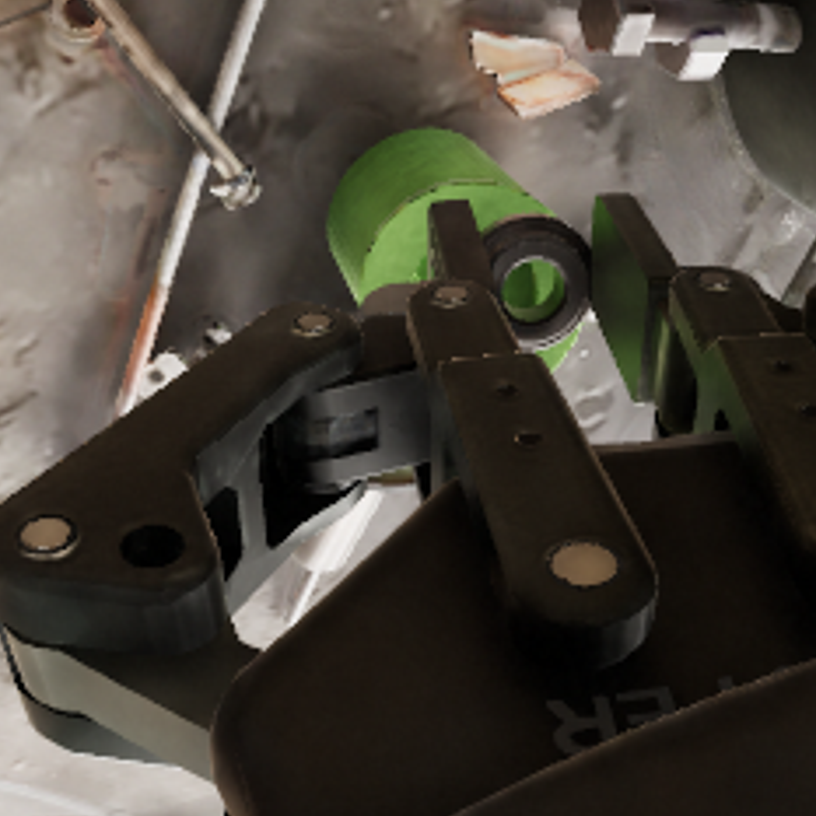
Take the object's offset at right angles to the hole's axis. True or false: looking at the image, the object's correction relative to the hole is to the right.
False
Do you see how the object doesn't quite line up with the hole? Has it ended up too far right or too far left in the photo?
It's ended up too far right.
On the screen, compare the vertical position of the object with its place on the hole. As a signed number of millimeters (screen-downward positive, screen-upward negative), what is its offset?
-6 mm
